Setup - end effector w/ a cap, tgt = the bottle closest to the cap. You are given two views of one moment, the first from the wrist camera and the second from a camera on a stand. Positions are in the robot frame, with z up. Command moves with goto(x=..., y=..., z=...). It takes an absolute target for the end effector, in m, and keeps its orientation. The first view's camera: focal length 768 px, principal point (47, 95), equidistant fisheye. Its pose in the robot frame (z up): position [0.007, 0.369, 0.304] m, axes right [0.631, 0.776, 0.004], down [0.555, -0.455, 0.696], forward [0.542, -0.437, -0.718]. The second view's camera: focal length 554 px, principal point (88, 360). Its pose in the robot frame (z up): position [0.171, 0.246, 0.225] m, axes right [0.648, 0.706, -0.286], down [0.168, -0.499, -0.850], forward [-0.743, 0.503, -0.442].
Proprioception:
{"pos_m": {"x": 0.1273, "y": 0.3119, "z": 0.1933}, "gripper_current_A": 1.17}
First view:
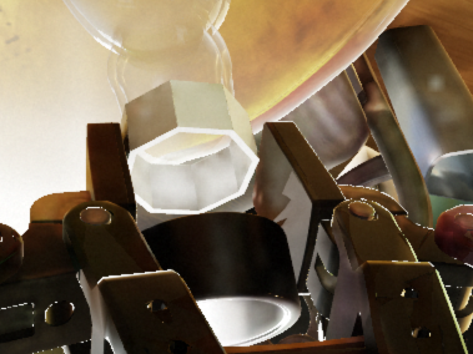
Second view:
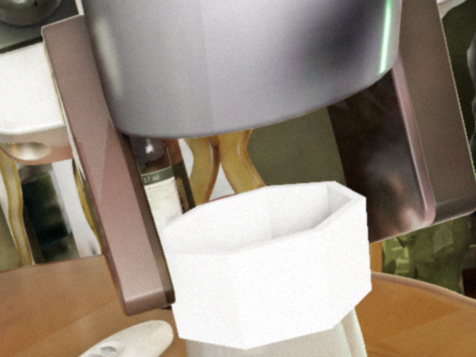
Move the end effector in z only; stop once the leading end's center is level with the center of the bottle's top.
goto(x=0.1273, y=0.3119, z=0.1759)
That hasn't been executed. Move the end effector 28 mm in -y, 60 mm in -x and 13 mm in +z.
goto(x=0.0673, y=0.2839, z=0.2063)
